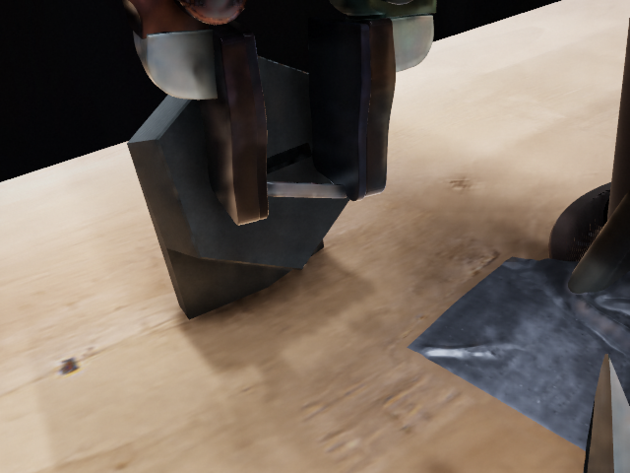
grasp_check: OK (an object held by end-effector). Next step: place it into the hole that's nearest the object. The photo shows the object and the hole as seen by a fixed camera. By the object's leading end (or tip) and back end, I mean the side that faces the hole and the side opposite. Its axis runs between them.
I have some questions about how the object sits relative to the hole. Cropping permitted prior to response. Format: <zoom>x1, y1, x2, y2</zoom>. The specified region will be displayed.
<zoom>170, 90, 360, 280</zoom>
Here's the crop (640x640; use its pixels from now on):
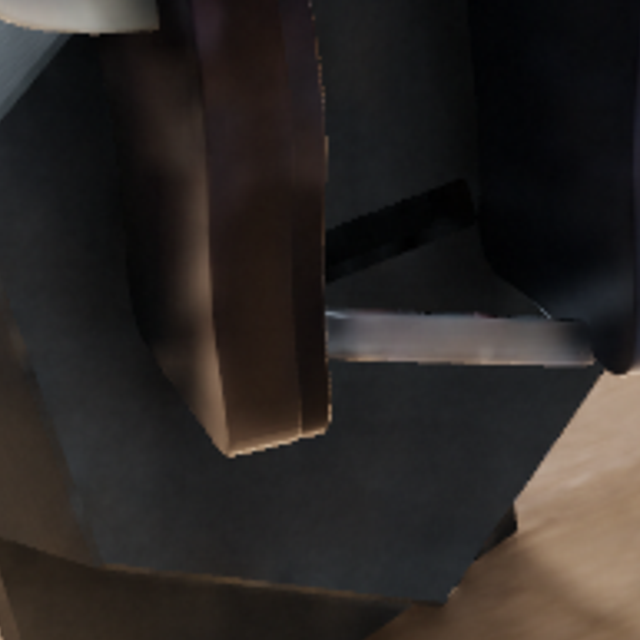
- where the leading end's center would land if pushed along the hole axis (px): [319, 328]
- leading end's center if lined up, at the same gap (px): [407, 251]
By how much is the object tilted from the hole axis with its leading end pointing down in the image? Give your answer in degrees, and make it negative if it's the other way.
-1
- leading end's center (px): [389, 332]
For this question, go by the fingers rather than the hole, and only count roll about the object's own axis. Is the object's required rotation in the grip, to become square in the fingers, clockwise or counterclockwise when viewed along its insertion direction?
Counterclockwise
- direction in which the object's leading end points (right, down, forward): [-0.56, -0.12, 0.82]
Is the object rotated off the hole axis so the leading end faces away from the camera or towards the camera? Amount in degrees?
towards, 1 deg
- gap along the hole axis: 0.0098 m
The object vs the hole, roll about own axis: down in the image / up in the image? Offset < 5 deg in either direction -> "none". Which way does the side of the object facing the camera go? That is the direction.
up
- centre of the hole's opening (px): [335, 253]
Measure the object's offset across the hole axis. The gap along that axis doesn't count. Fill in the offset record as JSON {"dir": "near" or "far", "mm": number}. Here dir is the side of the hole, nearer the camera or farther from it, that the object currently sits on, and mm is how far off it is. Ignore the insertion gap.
{"dir": "near", "mm": 1.3}
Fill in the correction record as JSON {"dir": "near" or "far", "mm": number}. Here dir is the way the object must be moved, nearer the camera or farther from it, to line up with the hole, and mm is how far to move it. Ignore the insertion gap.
{"dir": "far", "mm": 1.3}
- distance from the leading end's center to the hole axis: 0.0055 m
